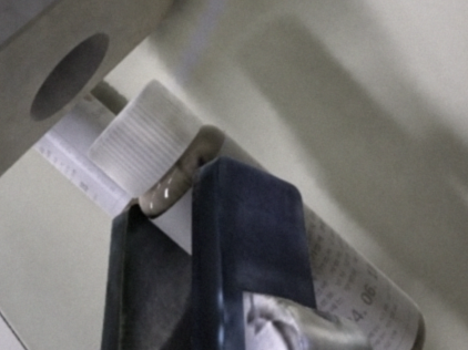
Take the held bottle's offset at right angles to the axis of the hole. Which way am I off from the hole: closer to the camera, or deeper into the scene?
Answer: Closer to the camera.
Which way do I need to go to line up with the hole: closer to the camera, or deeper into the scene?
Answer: Deeper into the scene.
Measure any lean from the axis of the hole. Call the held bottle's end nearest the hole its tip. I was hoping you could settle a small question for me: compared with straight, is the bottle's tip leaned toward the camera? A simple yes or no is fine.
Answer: Yes
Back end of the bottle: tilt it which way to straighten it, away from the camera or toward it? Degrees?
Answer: Toward the camera, 13°
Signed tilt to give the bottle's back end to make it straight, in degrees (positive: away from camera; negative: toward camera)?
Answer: -13°
